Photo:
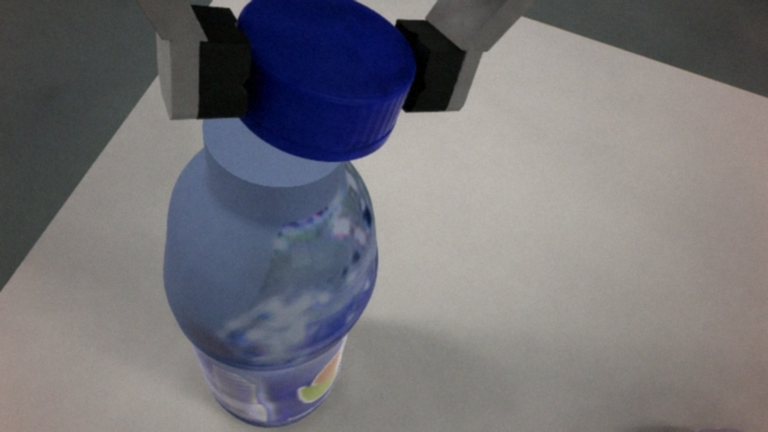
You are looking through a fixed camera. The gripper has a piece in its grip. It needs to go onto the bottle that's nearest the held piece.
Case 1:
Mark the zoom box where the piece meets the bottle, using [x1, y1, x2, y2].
[120, 0, 480, 360]
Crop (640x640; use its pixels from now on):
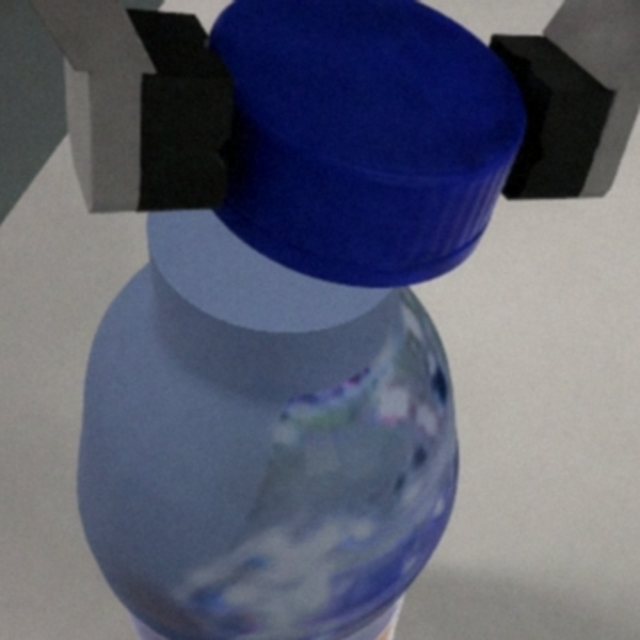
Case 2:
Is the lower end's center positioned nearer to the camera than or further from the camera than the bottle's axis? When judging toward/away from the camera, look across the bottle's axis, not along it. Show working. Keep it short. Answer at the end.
Lower end at (345, 178), bottle at (279, 230)
Gap along the axis ≈ 5.4 mm
Pushed straight on, it lands at (342, 205)
Its miss has a component of 31.5 px further from the camera
Scale that way ≈ 5.52 px/mm
Offset = 31.5 / 5.52 = 5.7 mm
Final answer: further
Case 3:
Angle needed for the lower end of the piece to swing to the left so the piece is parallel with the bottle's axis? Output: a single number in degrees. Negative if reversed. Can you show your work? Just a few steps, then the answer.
Lower end at (345, 178)
10 mm back along its center line: (361, 119)
If it were straight, that would be at (350, 123)
The difference has a component of 10.1 px to the right
At about 7.9 px/mm, that's 10.1 / 7.9 = 1.3 mm
Its back end leans asin(1.3 / 10) = 7° that way, so its lower end points to the left
Final answer: -7
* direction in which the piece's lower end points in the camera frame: [-0.30, 0.59, 0.74]
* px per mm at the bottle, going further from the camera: 5.7
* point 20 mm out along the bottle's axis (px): (282, 121)
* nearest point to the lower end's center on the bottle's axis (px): (280, 204)
